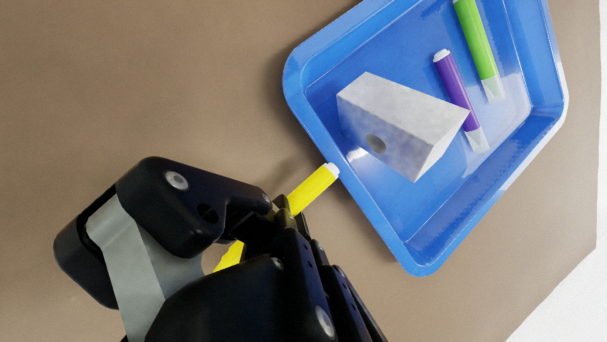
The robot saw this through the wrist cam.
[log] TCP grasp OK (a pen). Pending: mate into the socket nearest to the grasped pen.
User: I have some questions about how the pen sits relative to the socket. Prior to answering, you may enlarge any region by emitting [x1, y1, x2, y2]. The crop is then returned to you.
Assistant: [270, 100, 400, 230]
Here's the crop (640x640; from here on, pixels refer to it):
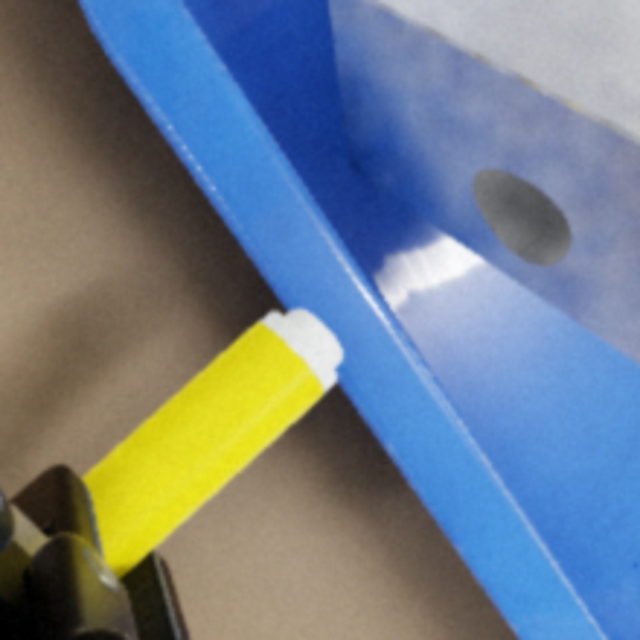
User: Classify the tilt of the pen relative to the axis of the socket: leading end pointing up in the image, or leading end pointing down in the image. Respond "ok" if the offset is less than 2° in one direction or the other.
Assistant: ok
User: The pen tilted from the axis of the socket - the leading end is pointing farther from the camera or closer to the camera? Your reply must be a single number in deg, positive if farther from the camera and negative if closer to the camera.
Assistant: -6
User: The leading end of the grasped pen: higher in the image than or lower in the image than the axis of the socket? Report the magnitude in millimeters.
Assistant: 6.9 mm higher
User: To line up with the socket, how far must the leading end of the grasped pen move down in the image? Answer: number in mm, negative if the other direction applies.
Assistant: +6.9
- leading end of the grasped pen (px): (323, 331)
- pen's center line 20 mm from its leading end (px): (229, 416)
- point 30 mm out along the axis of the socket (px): (388, 334)
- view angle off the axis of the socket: 60°
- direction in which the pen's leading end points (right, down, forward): [0.75, -0.66, 0.05]
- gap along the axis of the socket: 37.7 mm
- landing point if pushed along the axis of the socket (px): (492, 185)
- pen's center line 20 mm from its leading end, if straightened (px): (228, 413)
